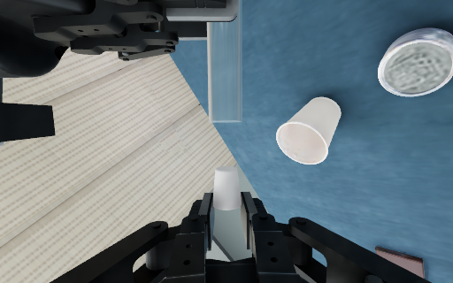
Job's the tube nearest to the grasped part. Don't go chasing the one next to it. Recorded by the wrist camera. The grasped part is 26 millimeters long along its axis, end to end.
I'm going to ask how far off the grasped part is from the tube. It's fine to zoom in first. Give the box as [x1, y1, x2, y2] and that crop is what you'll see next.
[130, 100, 280, 250]
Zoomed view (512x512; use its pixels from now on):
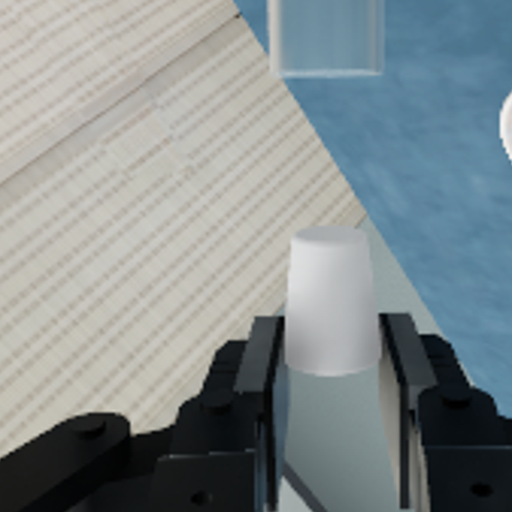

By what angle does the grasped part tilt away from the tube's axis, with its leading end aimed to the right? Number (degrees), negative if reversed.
-0.5
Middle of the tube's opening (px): (326, 75)
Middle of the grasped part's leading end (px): (329, 232)
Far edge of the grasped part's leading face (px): (329, 224)
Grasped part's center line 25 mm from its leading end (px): (331, 350)
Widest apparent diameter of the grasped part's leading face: 75 px
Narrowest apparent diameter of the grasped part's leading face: 17 px
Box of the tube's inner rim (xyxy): [276, 74, 376, 77]
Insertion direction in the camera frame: [-0.01, -0.99, -0.12]
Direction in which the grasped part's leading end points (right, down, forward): [-0.02, -0.99, -0.10]
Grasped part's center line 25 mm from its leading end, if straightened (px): (330, 349)
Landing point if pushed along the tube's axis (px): (328, 74)
